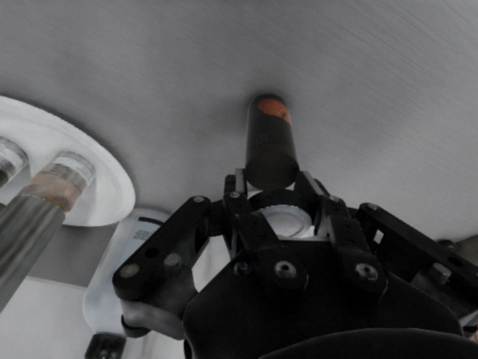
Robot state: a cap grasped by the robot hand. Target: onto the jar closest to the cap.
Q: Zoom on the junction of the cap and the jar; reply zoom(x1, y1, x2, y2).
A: zoom(210, 120, 340, 250)
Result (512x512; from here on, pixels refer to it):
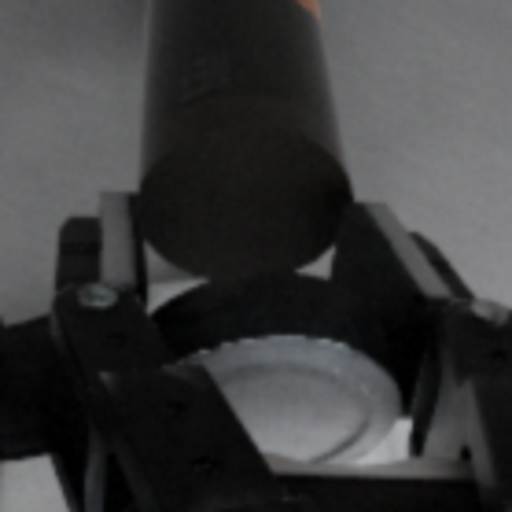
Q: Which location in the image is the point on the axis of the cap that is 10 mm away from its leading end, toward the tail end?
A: [262, 407]
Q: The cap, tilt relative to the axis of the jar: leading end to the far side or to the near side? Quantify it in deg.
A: near side, 1 degree
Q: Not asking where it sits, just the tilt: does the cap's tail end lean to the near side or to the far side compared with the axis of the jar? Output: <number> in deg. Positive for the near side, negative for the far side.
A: -1
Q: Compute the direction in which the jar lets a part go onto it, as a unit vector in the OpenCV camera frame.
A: [0.05, -0.72, 0.69]
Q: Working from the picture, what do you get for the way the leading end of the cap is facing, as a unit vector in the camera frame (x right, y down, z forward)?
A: [-0.02, -0.73, 0.68]
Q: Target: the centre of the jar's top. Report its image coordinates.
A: [242, 210]
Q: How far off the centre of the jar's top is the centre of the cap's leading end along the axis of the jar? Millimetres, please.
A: 33 mm
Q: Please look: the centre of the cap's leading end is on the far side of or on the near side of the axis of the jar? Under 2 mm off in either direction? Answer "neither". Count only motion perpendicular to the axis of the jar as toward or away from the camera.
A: neither
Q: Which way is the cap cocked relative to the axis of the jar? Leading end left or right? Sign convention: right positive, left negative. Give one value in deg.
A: -4
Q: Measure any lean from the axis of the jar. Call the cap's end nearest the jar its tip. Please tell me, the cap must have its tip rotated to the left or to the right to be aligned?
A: To the right.
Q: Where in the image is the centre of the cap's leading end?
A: [254, 353]
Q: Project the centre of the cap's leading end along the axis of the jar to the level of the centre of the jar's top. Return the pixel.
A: [245, 208]
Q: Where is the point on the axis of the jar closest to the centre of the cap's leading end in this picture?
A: [251, 355]
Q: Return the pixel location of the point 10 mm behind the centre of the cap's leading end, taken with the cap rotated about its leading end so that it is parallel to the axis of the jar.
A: [257, 406]
